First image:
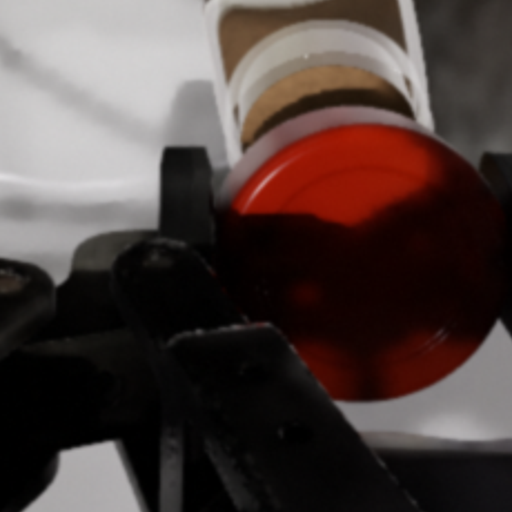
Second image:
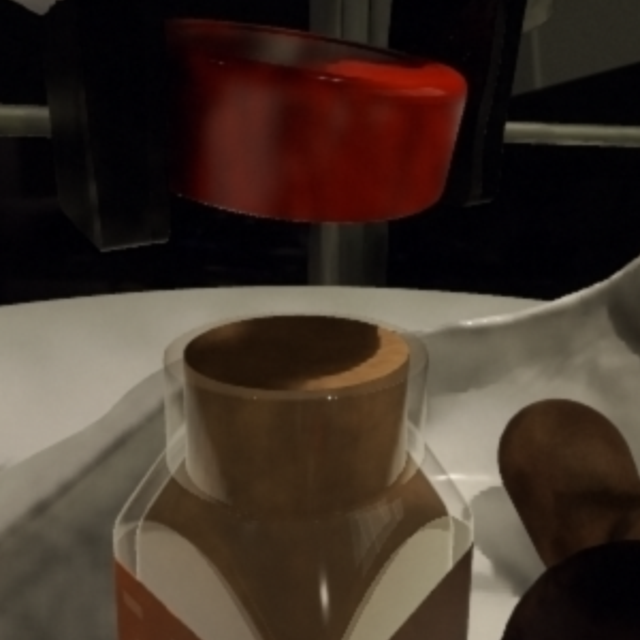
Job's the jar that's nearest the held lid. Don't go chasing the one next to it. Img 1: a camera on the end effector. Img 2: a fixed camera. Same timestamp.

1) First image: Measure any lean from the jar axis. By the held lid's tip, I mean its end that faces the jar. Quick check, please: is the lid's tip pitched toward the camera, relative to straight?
No
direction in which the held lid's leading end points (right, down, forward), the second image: [-0.15, 0.89, 0.44]
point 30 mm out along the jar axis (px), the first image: (345, 239)
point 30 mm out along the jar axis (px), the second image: (299, 135)
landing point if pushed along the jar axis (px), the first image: (331, 152)
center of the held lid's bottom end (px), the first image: (346, 237)
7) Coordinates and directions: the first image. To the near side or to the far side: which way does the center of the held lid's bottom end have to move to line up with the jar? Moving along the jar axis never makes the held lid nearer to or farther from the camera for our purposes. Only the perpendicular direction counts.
near side
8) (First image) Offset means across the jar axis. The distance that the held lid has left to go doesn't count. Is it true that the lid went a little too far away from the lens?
Yes
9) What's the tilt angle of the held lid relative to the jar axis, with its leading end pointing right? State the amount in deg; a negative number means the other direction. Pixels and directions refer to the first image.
-7
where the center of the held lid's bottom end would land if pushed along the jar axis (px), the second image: (287, 341)
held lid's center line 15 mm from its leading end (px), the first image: (364, 268)
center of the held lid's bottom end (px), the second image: (288, 158)
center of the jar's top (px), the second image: (297, 344)
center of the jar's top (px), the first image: (329, 143)
